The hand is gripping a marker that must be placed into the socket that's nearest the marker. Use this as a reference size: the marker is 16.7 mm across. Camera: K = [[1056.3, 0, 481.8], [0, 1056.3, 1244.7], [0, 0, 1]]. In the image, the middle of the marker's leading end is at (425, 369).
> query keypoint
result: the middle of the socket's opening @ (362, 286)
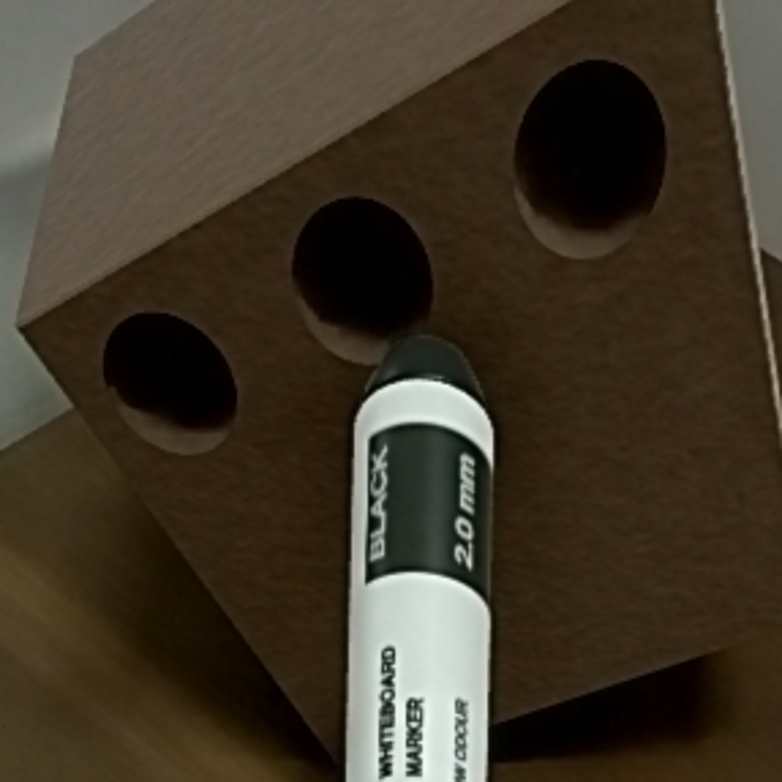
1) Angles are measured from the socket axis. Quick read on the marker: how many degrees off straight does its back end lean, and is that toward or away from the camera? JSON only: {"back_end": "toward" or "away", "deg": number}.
{"back_end": "away", "deg": 19}

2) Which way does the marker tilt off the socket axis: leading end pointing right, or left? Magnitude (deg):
1° left

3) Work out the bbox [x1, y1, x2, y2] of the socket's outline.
[291, 198, 432, 363]

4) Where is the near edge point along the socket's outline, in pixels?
(364, 198)

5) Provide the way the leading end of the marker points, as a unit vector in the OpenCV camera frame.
[0.02, -1.00, 0.00]

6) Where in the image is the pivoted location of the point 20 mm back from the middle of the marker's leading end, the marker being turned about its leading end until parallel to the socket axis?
(422, 488)

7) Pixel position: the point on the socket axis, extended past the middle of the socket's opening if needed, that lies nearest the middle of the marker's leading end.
(357, 365)

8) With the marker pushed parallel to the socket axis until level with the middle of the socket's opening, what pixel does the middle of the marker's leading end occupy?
(428, 290)

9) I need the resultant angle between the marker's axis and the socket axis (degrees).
19
